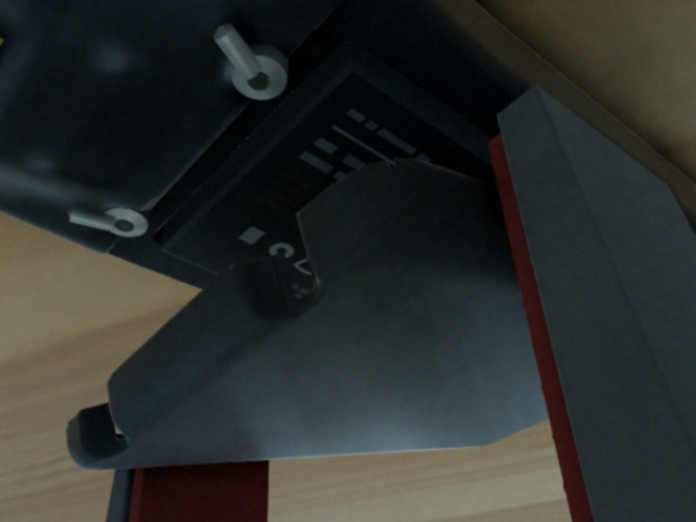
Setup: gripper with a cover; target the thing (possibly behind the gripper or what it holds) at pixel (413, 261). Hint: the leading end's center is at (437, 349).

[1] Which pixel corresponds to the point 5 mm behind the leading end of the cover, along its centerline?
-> (448, 380)

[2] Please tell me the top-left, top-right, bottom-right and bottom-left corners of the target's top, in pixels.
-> (154, 251), (349, 58), (661, 271), (450, 378)

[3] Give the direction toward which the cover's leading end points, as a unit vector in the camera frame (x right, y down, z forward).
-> [-0.26, -0.86, 0.45]

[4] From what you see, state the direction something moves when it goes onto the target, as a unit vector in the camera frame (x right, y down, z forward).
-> [-0.01, -0.80, 0.60]

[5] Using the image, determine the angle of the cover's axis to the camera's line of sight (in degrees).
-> 72°

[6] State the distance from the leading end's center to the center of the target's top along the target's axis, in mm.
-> 24.2 mm

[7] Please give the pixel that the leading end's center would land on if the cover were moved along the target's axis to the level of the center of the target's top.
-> (426, 222)

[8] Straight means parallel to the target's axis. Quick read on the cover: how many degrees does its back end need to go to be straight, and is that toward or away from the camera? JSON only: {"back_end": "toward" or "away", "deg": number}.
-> {"back_end": "toward", "deg": 11}

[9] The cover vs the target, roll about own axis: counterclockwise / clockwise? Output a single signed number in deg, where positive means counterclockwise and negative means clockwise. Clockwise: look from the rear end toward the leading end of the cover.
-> 0

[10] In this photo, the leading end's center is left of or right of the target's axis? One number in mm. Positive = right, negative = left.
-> 2.7

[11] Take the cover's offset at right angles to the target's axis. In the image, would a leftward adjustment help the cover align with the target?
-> Yes

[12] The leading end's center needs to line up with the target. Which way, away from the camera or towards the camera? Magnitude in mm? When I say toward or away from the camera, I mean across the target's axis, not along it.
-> Away, 10.6 mm

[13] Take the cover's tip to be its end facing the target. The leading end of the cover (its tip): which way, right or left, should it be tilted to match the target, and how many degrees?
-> Right, 13°

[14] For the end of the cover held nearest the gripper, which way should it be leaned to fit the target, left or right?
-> left
